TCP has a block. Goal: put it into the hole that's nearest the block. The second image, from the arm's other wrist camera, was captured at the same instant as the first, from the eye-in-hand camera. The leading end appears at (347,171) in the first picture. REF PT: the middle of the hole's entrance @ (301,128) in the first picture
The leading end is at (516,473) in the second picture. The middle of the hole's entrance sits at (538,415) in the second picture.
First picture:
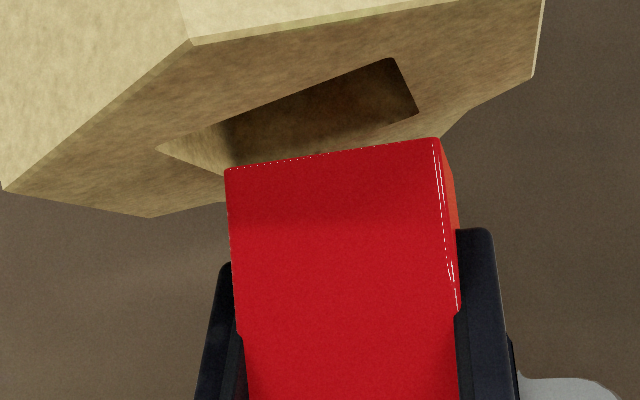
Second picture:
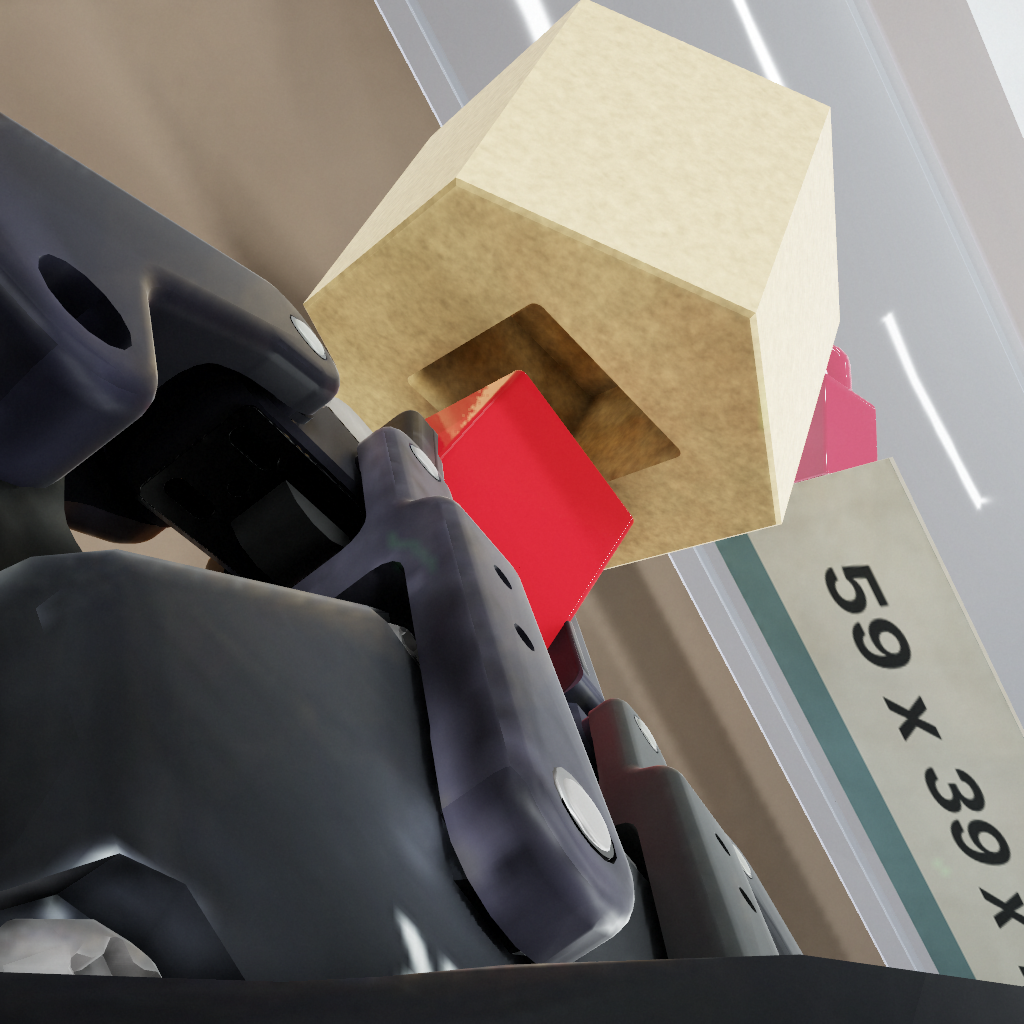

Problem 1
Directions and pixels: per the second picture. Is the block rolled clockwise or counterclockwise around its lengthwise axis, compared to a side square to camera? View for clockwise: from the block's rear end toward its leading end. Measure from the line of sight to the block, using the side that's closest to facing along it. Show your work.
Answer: Across its leading end, its midline runs from (459,400) to (570,543)
Square to the camera, that would run from (443,414) to (588,532)
So it's rolled about 20° clockwise
=> Clockwise

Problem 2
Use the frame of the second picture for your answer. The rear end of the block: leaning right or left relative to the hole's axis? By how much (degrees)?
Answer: Left, 9 degrees

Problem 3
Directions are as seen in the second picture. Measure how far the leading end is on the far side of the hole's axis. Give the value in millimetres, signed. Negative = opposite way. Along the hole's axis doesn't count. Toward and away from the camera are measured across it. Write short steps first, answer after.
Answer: The second picture: leading end at (516,473), hole at (538,415)
The first picture: leading end at (347,171), hole at (301,128)
Let g be the gap along the axis, d the offset away from the second picture's camera, and s the offset to the right in the second picture
s ≈ 1.0 mm
In the second picture it looks 10.5 mm out along the axis: 0.78 g + 0.62 d = 10.5
In the first picture it looks 5.1 mm across the axis (right is positive): 0.6 d + 0.8 s = 5.1
Solving: g = 7.8 mm, d = 7.2 mm
=> 7.2

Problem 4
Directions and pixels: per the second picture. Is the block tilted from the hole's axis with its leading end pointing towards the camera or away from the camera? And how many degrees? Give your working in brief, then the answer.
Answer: Leading end at (516,473)
10 mm back along its center line: (487,509)
If it were straight, that would be at (493,518)
The difference has a component of 3.9 px towards the camera
At about 3.25 px/mm, that's 3.9 / 3.25 = 1.2 mm
Its rear end leans asin(1.2 / 10) = 7° that way, so its leading end points away from the camera
=> Away, 7 degrees

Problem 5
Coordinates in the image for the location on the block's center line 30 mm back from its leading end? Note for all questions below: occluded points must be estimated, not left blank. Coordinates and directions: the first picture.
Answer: (368,360)

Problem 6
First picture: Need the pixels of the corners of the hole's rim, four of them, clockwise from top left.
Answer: (150,148), (392,55), (420,113), (236,181)

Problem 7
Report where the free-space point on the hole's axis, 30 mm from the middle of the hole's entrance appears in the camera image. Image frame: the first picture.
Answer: (360,313)

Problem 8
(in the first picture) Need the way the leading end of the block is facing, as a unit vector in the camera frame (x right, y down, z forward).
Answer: [-0.10, -0.98, 0.16]

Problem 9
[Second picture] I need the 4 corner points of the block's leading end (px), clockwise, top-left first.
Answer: (404,429), (522,366), (638,522), (511,562)

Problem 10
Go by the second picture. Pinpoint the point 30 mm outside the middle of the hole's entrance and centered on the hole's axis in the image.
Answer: (468,554)

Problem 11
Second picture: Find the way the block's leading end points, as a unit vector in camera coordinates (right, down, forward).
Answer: [0.48, -0.61, 0.63]

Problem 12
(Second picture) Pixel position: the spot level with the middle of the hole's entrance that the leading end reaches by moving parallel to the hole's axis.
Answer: (532,441)

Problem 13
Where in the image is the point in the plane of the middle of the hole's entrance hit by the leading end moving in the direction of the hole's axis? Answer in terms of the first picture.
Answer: (333,127)
